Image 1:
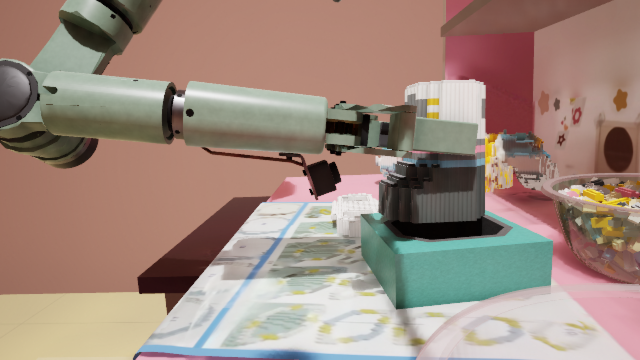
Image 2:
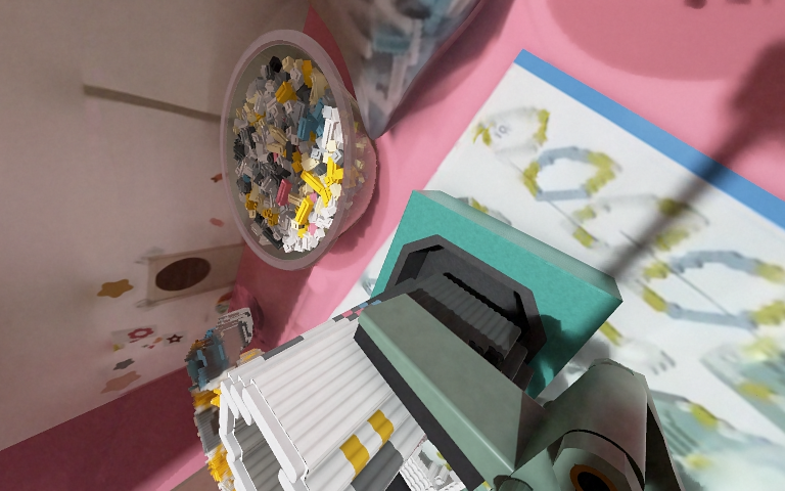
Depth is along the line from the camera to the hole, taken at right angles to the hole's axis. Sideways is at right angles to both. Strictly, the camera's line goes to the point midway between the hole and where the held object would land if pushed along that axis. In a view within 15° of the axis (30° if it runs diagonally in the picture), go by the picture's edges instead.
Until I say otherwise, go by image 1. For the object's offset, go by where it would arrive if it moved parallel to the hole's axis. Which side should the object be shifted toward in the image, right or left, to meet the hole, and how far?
Right, 12 mm

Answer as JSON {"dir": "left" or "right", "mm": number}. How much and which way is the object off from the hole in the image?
{"dir": "left", "mm": 12}

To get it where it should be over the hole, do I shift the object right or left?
right

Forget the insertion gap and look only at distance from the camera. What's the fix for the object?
Move it toward the camera.

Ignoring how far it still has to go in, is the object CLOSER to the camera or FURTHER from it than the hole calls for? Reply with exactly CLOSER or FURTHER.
FURTHER

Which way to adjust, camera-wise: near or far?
Near.

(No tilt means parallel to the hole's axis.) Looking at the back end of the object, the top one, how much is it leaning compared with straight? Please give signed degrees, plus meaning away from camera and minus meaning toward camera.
+3°

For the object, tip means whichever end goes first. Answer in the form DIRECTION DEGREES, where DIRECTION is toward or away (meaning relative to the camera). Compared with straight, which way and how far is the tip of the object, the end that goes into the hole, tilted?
toward 3

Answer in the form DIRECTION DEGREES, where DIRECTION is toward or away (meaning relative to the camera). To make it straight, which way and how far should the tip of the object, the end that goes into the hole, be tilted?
away 3
